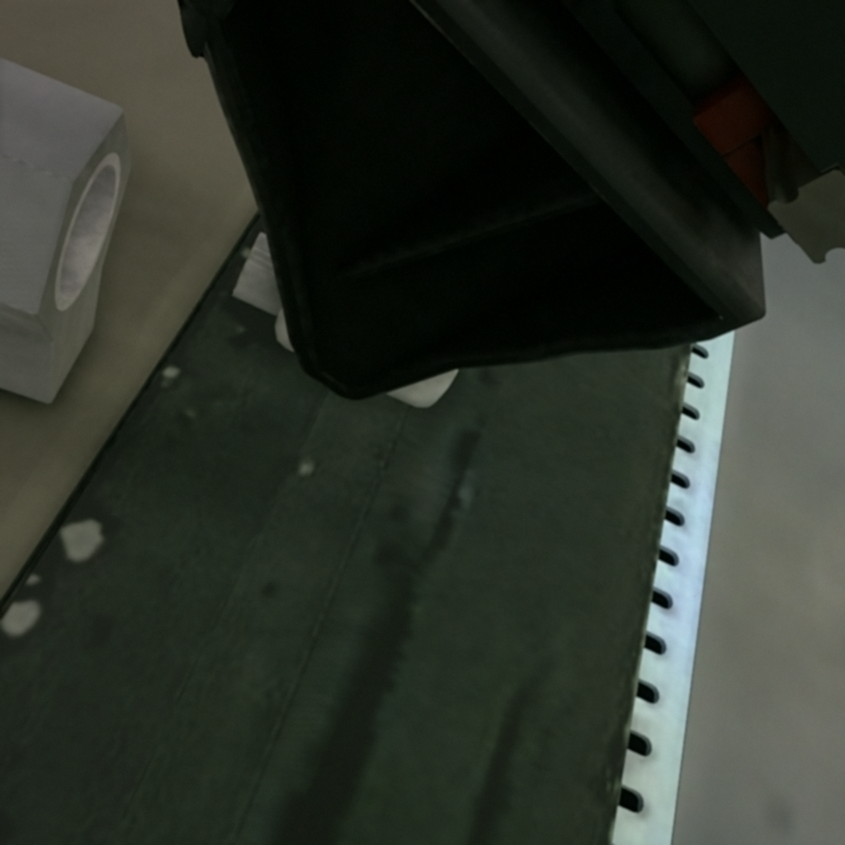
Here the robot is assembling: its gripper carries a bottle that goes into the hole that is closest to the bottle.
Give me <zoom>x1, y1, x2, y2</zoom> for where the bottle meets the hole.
<zoom>10, 50, 310, 350</zoom>
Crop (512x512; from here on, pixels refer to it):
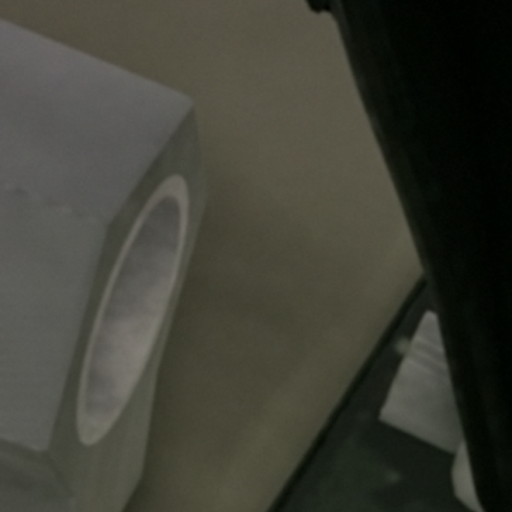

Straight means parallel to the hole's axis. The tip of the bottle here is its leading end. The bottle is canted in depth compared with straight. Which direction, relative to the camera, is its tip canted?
Toward the camera

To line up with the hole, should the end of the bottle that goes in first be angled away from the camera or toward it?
away

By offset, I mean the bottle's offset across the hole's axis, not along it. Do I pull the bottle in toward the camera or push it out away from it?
Push it out away from the camera, 3 mm.

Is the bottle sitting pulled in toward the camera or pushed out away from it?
Pulled in toward the camera, 3 mm.

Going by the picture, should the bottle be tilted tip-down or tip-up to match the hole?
tip-down
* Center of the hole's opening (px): (135,311)
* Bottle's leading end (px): (402,364)
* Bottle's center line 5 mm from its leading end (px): (448,386)
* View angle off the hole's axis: 78°
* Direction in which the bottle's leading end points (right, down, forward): [-0.88, -0.39, -0.28]
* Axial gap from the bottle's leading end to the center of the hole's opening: 26 mm
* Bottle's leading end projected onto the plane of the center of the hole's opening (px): (143,265)
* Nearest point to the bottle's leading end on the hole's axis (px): (389,407)
